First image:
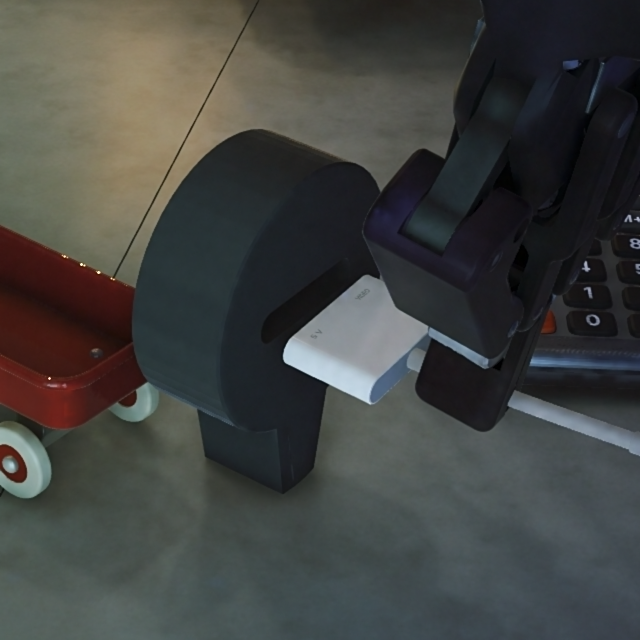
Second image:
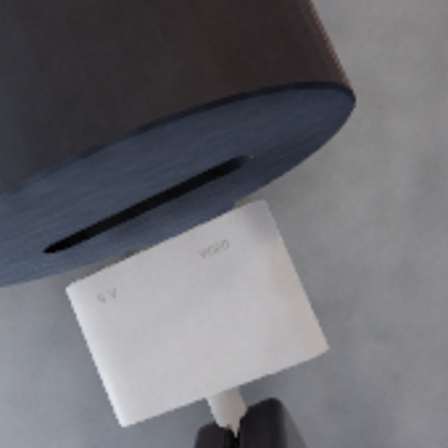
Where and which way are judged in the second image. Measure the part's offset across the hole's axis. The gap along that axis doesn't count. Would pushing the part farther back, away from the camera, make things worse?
Yes
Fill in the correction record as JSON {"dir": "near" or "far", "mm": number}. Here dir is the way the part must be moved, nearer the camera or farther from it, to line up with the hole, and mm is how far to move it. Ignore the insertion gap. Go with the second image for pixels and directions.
{"dir": "near", "mm": 2.4}
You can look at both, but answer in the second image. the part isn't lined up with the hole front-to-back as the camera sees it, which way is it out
back, away from the camera
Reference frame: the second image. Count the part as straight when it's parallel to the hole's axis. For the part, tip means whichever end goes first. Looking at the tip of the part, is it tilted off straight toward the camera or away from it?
Toward
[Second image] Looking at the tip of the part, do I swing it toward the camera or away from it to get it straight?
Away
